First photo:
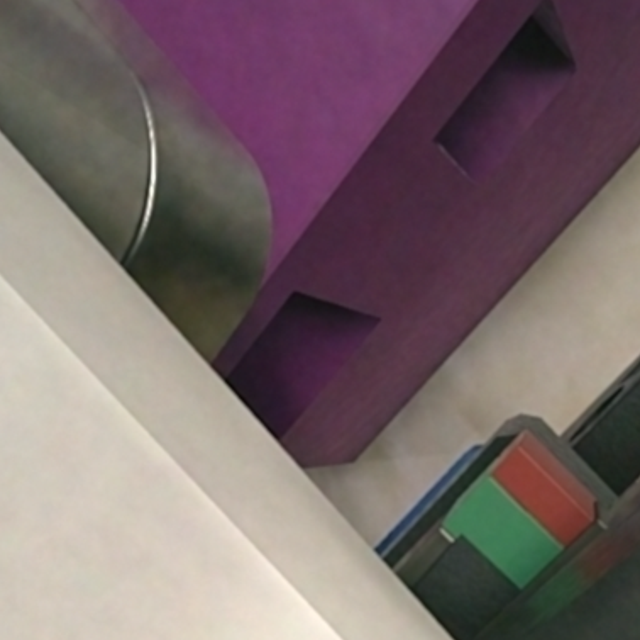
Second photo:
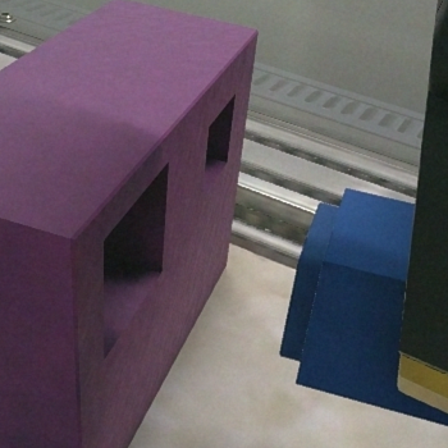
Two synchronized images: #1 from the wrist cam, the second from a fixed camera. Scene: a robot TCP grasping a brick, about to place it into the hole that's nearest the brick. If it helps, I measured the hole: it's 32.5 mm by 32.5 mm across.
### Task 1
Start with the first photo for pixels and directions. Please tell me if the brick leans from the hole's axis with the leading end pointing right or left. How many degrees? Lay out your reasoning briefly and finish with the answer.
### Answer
Leading end at (440, 500)
10 mm back along its center line: (480, 542)
If it were straight, that would be at (479, 543)
The difference has a component of 1.4 px right
At about 5.76 px/mm, that's 1.4 / 5.76 = 0.2 mm
Its back end leans asin(0.2 / 10) = 1° that way, so its leading end points left
So: 1° left

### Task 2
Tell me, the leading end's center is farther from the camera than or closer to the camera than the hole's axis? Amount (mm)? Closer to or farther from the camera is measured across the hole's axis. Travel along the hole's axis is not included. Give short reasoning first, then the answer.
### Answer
The first photo: leading end at (440, 500), hole at (286, 376)
The second photo: leading end at (299, 277), hole at (137, 258)
Let g be the gap along the axis, d the offset away from the first photo's camera, and s the offset to the right in the first photo
s ≈ 5.9 mm
In the first photo it looks 30.7 mm out along the axis: 0.92 g + 0.38 d - 0.01 s = 30.7
In the second photo it looks -6.1 mm across the axis (down is positive): 0.93 d - 0.37 s = -6.1
Solving: g = 35.2 mm, d = -4.2 mm
So: 4.2 mm closer

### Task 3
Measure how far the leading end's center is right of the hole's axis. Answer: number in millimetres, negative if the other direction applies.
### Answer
5.9

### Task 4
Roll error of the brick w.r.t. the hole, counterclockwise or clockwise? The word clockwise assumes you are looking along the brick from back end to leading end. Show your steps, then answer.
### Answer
Across its leading end, its midline runs from (390, 552) to (494, 444)
Matched to the hole, that would run from (392, 552) to (493, 444)
So it's rolled about 4° clockwise
So: clockwise
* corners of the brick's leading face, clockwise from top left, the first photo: (474, 441), (510, 446), (415, 545), (360, 561)
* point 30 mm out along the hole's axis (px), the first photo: (399, 504)
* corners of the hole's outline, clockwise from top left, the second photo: (169, 161), (161, 272), (103, 360), (103, 240)
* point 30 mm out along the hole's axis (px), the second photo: (267, 297)
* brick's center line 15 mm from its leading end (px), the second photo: (367, 294)
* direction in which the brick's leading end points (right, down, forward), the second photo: [-0.96, -0.24, 0.15]
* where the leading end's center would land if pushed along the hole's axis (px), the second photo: (150, 234)
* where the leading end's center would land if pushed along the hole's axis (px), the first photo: (304, 346)

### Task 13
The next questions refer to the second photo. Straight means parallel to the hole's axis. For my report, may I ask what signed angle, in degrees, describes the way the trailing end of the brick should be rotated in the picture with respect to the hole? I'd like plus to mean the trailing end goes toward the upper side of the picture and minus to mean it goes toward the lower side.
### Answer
-2°

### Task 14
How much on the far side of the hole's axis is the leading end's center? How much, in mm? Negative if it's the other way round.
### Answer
4.1
